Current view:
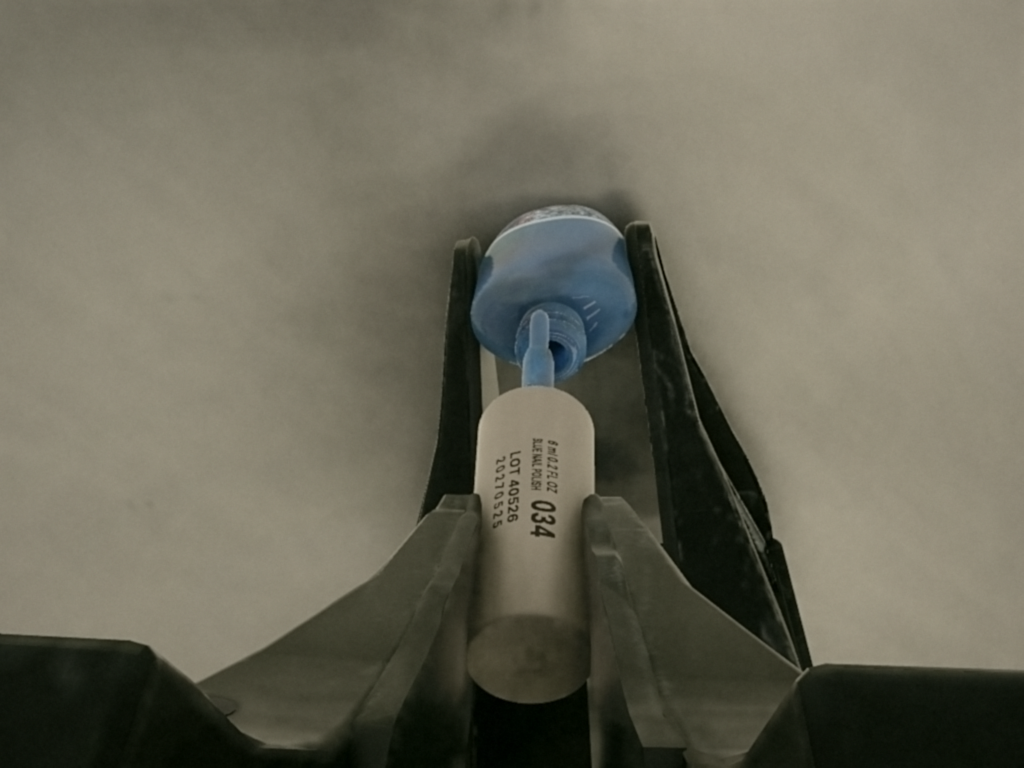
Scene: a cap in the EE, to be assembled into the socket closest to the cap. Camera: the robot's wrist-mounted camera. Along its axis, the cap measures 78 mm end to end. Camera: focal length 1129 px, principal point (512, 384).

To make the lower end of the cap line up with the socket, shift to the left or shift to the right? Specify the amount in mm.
Right, 2.2 mm

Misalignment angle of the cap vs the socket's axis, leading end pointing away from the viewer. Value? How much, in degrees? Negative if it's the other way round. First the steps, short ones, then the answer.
If it were straight, the cap would be seen about 24° from end-on
It's seen about 30° from end-on
Its back end leans 30 - 24 = 6° away from the viewer, so its leading end points toward the viewer
=> -6

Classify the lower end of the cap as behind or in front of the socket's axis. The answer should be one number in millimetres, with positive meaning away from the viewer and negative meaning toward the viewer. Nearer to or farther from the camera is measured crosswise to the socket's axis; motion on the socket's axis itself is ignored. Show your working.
Leading end at (539, 313), socket at (549, 357)
Gap along the axis ≈ 3.3 mm
Pushed straight in, it lands at (540, 305)
Its miss has a component of 51.1 px toward the viewer
Scale that way ≈ 5.19 px/mm
Offset = 51.1 / 5.19 = 9.8 mm
=> -9.8

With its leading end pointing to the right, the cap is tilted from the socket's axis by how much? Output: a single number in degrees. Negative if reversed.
-1
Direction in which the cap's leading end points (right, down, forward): [0.04, -0.56, 0.83]
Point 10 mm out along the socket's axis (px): (548, 383)
